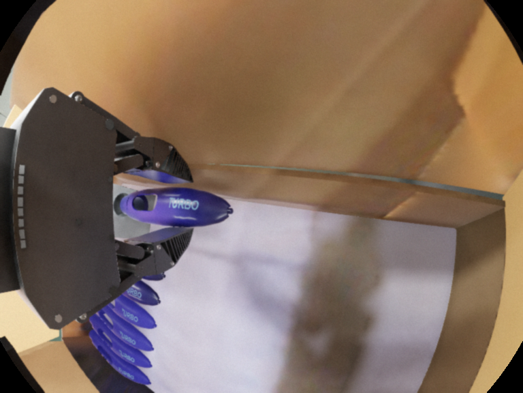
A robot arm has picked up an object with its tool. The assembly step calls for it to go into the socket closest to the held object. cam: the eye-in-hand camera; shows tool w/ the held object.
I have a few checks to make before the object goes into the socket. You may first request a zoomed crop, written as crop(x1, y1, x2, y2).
crop(80, 160, 180, 260)
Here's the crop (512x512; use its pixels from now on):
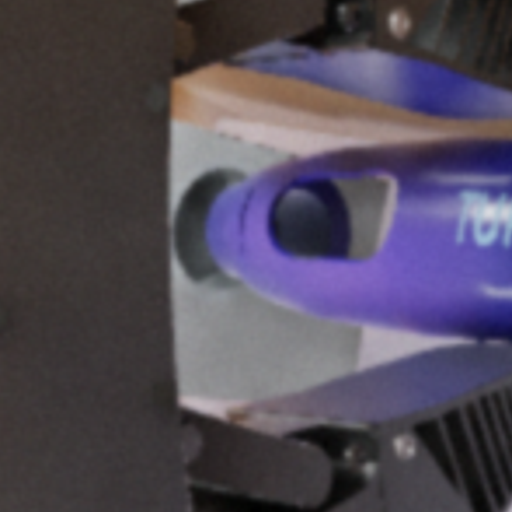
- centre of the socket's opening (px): [223, 229]
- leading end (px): [244, 230]
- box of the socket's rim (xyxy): [172, 167, 270, 290]
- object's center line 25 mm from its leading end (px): [290, 232]
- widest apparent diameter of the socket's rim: 123 px
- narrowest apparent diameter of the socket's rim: 97 px
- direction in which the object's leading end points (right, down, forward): [-0.90, 0.01, 0.43]
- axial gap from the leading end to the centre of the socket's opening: 2.2 mm
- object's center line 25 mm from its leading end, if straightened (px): [297, 244]
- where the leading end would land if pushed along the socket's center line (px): [240, 229]
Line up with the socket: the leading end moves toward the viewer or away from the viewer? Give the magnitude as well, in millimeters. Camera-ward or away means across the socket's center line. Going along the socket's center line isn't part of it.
5.5 mm toward
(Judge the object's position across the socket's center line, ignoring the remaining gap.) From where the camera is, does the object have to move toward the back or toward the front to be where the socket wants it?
front
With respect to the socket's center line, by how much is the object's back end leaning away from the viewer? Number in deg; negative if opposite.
-6
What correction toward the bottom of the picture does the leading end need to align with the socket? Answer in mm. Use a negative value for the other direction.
1.2
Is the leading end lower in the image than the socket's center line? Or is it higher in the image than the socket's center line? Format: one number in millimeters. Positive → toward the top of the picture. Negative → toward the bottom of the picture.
1.2
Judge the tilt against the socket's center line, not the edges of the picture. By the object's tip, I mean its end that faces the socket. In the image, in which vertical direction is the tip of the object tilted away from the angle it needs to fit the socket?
Down
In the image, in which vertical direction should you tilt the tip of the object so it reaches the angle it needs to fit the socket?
Up
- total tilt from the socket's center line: 8°
